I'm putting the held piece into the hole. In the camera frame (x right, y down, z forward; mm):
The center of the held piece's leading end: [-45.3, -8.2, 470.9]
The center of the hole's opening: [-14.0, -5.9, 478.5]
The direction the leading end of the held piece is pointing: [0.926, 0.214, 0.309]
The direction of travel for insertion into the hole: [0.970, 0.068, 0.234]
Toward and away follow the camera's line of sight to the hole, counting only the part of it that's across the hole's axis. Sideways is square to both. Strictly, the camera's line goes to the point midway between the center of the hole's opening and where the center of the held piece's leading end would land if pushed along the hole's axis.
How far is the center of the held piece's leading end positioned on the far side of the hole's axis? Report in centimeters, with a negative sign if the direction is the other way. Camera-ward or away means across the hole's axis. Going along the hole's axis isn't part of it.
0.00
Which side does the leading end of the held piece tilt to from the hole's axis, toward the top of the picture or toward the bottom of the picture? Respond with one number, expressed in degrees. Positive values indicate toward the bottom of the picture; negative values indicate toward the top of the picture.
9
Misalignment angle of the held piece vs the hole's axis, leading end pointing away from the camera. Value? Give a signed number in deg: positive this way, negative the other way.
5
